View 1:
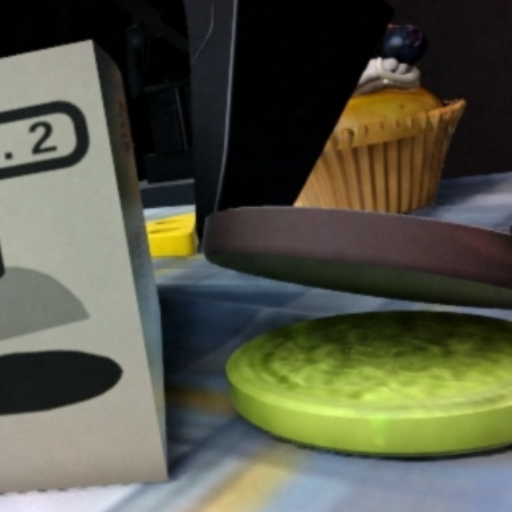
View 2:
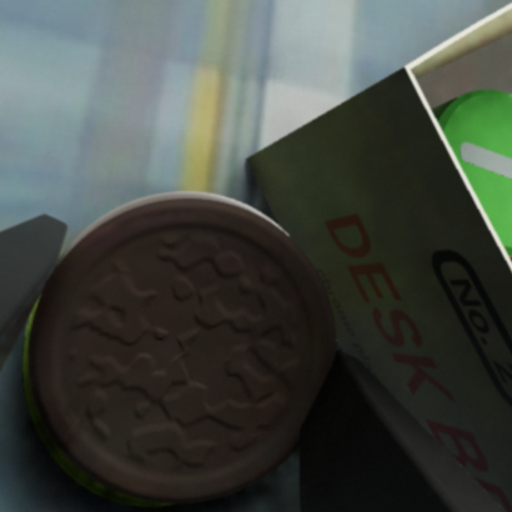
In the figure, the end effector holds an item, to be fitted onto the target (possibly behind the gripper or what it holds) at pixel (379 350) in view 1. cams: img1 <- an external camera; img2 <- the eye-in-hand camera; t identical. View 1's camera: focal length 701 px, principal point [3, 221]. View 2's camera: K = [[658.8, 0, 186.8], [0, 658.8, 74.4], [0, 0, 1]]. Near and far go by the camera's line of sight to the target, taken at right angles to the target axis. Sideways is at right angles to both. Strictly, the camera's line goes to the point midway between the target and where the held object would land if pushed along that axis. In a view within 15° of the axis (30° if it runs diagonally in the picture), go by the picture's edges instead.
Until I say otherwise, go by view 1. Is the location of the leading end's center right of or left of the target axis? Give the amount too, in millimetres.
1 mm left
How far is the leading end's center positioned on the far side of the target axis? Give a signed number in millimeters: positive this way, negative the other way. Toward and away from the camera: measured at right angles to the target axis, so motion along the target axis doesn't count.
-3
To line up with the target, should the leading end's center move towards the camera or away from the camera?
Away
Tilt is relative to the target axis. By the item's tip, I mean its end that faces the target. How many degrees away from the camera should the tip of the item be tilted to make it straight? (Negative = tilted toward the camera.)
19°
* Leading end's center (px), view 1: [360, 282]
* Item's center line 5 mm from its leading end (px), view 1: [365, 247]
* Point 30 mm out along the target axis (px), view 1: [350, 148]
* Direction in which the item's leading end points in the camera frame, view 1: [-0.18, 0.98, -0.10]
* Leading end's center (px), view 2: [182, 334]
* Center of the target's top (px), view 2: [161, 351]
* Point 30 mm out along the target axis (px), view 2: [218, 365]
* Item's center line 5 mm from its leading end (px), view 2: [185, 349]
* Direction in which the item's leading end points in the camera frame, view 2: [-0.10, -0.04, 0.99]
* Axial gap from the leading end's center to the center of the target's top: 11 mm
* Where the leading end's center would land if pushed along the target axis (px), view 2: [165, 332]
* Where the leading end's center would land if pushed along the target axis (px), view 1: [371, 357]
